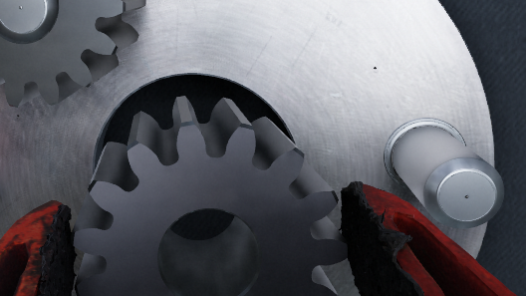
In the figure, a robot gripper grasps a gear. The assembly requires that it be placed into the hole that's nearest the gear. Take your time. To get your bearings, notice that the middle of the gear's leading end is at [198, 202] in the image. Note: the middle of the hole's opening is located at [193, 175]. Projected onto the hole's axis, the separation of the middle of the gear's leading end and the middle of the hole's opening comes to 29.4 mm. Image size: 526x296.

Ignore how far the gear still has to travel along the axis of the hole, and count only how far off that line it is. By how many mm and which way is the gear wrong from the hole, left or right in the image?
2.2 mm right
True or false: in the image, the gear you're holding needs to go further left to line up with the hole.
True
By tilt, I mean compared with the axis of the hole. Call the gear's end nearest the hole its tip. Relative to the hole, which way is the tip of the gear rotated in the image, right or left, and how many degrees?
Left, 7 degrees
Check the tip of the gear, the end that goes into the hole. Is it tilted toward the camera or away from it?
Away from it
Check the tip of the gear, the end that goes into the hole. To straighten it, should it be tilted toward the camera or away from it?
Toward the camera
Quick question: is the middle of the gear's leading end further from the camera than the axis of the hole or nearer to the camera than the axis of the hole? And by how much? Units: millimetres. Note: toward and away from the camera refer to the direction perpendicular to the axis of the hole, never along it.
nearer, 5.5 mm
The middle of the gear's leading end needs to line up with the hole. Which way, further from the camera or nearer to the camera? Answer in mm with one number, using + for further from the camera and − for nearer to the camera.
+5.5
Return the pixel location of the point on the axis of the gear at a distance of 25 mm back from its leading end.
[209, 257]
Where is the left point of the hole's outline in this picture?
[94, 151]
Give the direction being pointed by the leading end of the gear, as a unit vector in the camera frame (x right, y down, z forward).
[0.01, -0.13, 0.99]
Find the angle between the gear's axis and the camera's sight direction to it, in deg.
20°
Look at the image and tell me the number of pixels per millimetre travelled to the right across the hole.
4.1
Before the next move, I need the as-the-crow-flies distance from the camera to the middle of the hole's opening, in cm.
14.4 cm
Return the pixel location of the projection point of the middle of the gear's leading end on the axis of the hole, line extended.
[181, 225]
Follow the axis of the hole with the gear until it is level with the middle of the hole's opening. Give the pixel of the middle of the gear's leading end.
[207, 157]
